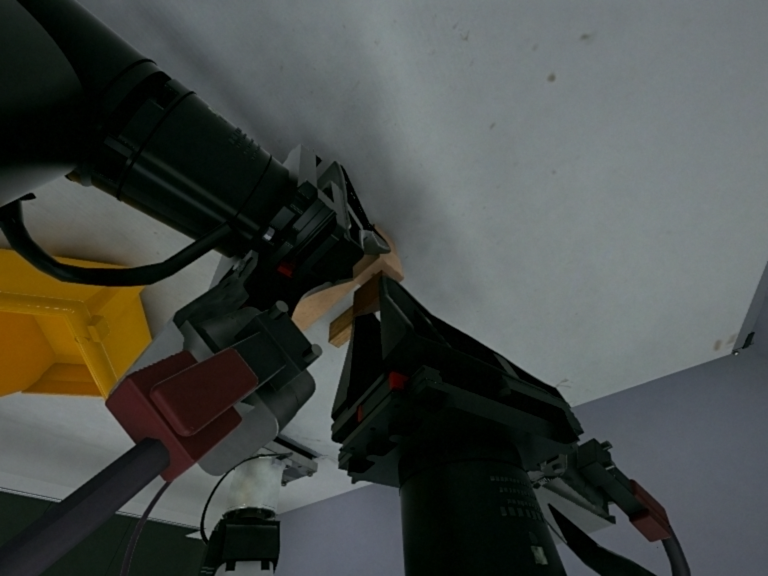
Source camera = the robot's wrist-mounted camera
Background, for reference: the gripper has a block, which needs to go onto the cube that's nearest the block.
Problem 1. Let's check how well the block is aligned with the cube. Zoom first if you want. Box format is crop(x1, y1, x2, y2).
crop(340, 230, 440, 330)
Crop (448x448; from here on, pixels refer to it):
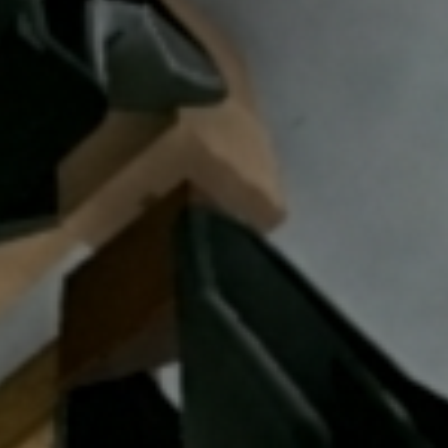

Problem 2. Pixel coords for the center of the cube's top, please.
(176, 222)

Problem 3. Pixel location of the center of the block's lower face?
(179, 273)

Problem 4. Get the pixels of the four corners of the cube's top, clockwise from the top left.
(56, 226), (179, 120), (293, 218), (173, 314)

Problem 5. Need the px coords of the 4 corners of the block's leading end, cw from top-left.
(59, 275), (187, 174), (298, 271), (172, 362)

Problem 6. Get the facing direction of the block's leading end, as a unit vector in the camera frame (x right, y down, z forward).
[-0.05, -0.61, 0.79]

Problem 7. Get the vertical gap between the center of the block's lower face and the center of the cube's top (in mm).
14.8 mm
